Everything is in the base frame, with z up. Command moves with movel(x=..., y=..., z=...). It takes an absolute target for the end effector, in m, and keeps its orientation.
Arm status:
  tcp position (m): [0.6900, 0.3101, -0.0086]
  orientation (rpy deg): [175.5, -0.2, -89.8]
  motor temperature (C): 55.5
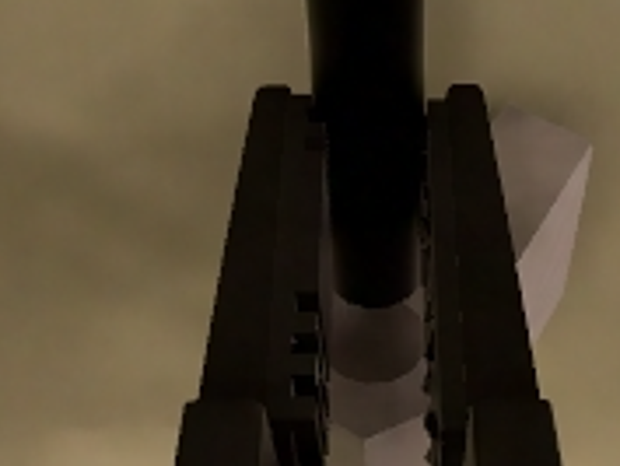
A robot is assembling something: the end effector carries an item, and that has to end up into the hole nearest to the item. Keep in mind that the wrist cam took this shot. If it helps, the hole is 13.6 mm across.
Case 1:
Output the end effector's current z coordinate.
-0.0086 m
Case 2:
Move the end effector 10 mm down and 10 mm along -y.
movel(x=0.6900, y=0.3001, z=-0.0186)
